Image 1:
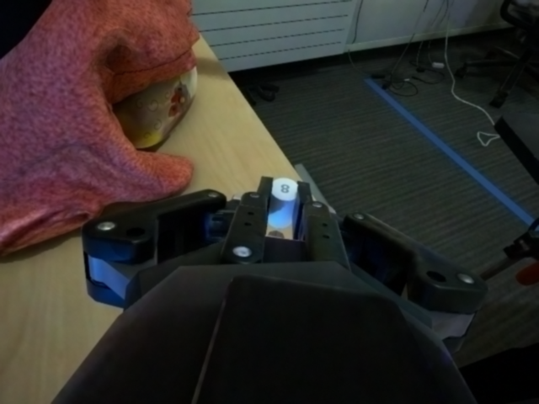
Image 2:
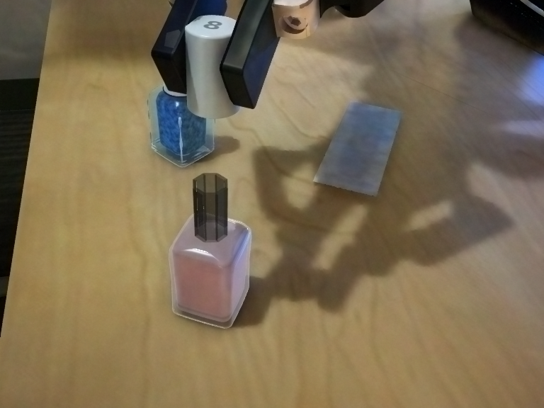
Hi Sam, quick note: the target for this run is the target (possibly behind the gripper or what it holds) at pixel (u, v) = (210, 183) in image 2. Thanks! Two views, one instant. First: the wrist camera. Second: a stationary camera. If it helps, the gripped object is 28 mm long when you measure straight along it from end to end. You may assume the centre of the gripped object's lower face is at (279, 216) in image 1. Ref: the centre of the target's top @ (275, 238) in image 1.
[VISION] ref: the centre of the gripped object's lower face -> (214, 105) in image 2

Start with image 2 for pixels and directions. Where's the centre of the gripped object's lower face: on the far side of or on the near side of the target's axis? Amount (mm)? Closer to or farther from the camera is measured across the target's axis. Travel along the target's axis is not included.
2.6 mm to the far side
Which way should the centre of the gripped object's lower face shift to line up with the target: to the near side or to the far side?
Near side
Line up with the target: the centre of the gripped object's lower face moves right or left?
Left
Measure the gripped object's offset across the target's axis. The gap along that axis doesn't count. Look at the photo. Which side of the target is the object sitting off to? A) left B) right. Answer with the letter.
B
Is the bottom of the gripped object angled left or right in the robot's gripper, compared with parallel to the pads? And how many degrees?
0°
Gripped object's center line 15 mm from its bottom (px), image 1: (282, 202)
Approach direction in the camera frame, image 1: [-0.08, 0.62, 0.78]
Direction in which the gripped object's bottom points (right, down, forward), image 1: [-0.09, 0.61, 0.79]
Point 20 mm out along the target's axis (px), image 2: (209, 137)
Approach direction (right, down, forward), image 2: [-0.06, 0.76, 0.65]
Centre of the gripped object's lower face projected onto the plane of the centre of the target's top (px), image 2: (214, 179)
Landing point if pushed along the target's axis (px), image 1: (274, 241)
